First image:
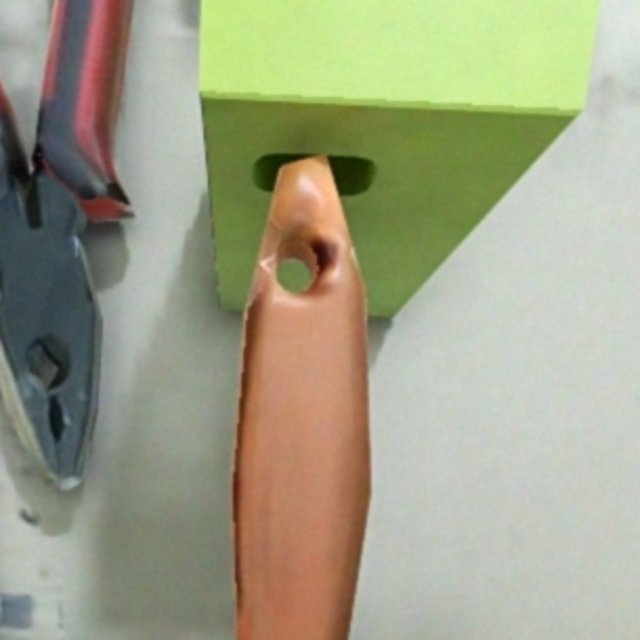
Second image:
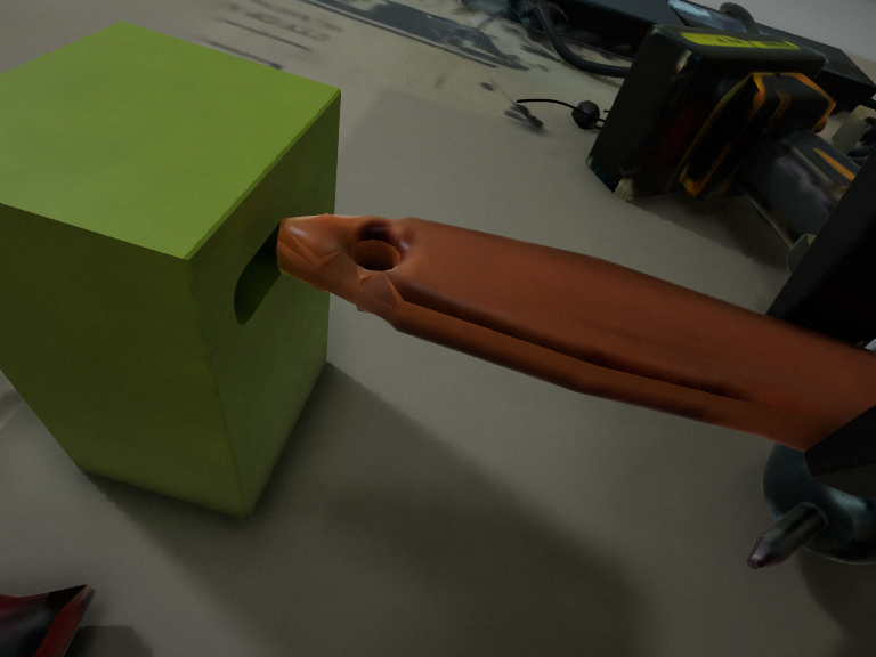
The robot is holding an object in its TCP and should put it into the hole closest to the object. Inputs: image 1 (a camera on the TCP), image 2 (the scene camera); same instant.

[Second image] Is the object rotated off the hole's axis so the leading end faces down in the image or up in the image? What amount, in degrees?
0 degrees
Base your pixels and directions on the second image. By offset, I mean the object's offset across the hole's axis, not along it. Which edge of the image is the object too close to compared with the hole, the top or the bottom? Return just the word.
top
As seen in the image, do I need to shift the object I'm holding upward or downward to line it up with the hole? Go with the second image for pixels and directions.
downward
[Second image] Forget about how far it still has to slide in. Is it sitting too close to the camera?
Yes
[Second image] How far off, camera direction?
9 mm too close to the camera.
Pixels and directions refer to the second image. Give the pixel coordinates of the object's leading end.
[276, 233]
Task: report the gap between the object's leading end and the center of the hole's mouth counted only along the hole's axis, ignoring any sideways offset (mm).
3
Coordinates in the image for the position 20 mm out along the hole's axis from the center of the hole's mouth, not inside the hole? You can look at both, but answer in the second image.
[367, 301]
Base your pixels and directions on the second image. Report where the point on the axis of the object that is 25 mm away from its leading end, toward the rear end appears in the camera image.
[419, 275]
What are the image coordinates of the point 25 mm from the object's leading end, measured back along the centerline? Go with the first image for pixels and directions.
[303, 322]
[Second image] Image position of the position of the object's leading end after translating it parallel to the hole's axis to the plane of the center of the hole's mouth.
[257, 227]
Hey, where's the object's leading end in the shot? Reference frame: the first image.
[312, 160]
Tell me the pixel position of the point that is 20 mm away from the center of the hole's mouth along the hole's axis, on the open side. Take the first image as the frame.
[306, 293]
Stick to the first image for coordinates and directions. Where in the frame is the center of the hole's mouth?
[313, 176]
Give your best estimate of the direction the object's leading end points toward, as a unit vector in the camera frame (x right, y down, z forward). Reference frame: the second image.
[-0.96, -0.29, 0.00]
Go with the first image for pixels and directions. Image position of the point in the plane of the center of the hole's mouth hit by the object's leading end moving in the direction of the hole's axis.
[313, 136]
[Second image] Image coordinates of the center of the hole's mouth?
[265, 269]
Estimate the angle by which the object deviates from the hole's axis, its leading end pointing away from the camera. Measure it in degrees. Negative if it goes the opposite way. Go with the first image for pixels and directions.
1
